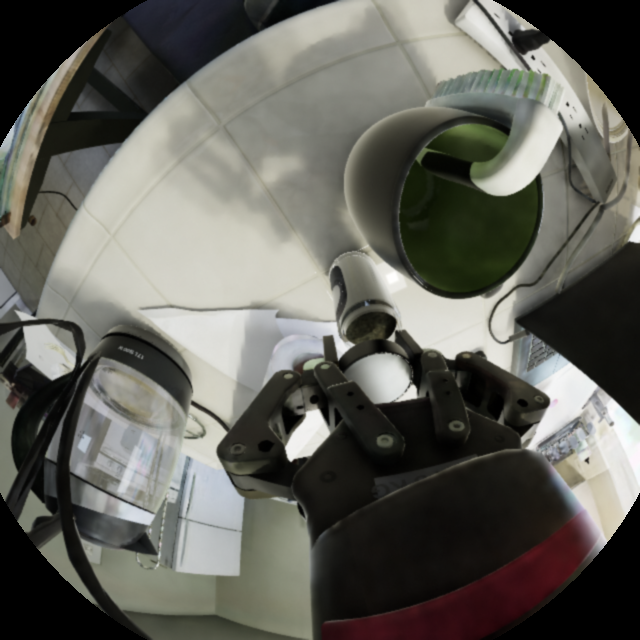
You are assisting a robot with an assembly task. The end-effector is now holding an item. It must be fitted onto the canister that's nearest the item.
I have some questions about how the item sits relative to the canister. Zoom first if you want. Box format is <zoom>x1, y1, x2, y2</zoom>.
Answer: <zoom>290, 280, 450, 440</zoom>
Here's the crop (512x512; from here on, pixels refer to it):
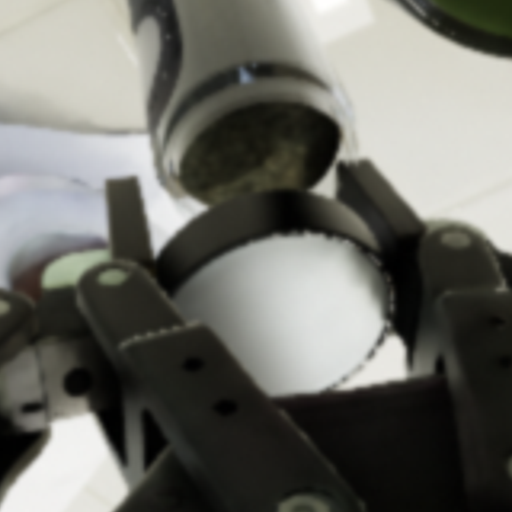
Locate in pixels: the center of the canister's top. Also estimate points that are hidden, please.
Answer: (259, 155)
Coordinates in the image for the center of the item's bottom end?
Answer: (263, 288)
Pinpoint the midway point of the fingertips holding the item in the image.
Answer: (236, 209)
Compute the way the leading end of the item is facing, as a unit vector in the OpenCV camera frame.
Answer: [-0.04, -0.48, 0.87]
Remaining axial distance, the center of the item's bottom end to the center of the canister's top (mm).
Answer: 28.4 mm
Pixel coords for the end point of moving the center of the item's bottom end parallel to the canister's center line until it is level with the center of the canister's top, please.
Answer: (237, 186)
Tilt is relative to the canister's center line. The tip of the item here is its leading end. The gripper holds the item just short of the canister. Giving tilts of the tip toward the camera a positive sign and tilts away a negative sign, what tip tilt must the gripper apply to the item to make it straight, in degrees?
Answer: +9°
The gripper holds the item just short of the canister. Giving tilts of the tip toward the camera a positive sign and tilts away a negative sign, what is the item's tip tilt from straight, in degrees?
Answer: -9°
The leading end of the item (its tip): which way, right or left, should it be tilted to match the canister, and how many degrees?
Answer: Right, 3°
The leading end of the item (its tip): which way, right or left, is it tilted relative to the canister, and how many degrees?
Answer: Left, 3°
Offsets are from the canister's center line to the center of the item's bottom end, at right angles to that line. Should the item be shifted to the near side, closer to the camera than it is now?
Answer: Yes
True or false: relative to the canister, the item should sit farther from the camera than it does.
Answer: False
